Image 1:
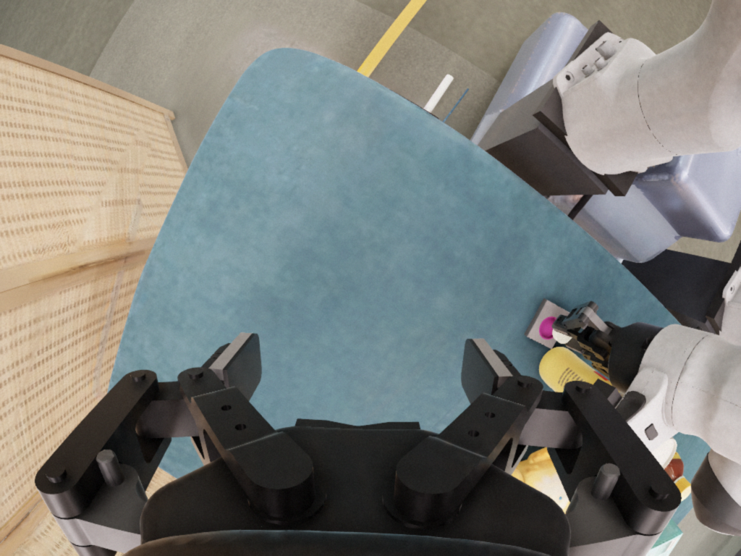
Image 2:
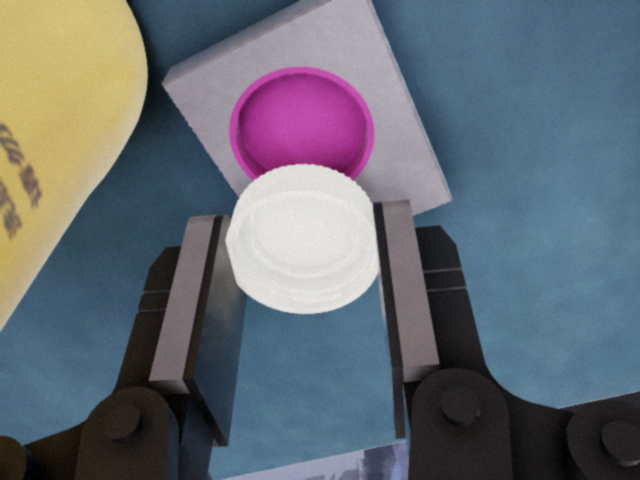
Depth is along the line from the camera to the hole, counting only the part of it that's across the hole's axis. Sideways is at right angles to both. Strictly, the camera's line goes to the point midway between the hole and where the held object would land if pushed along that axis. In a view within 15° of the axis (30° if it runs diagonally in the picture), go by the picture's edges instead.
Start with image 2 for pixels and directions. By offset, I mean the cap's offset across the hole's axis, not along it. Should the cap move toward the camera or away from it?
toward
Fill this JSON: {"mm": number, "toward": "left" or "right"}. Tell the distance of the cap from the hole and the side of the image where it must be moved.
{"mm": 2, "toward": "left"}
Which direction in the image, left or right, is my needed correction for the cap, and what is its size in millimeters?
Left, 2 mm
